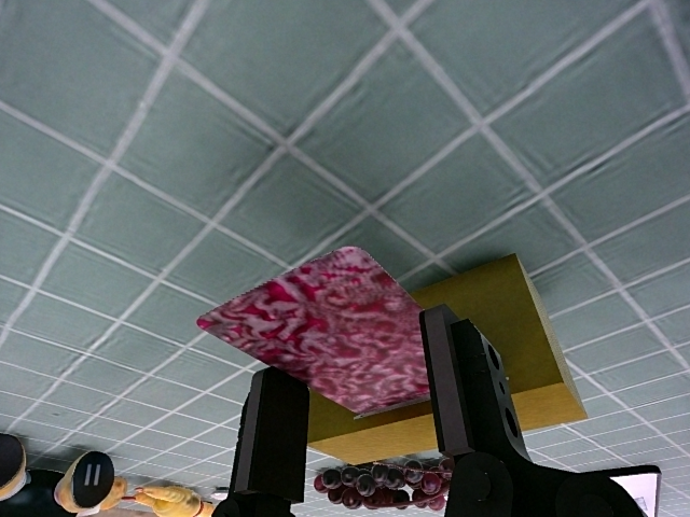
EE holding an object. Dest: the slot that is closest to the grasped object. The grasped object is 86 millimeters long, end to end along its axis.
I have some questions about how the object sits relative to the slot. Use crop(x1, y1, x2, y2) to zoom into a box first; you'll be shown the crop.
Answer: crop(160, 87, 590, 517)
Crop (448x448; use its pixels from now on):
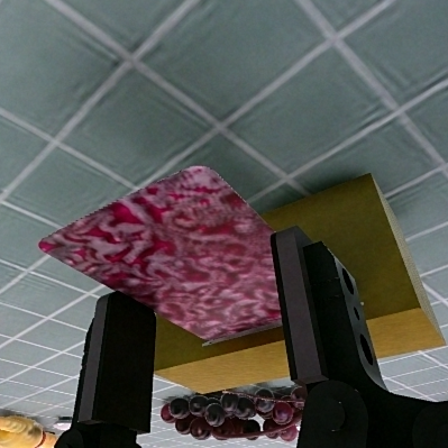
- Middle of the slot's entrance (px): (275, 323)
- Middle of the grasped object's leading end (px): (272, 323)
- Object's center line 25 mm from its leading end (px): (237, 298)
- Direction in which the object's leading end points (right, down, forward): [0.58, 0.54, 0.61]
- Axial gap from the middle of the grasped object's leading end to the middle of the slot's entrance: 1.5 mm
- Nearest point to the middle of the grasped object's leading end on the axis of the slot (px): (273, 321)
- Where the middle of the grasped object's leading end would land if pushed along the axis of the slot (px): (274, 324)
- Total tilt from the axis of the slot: 0°
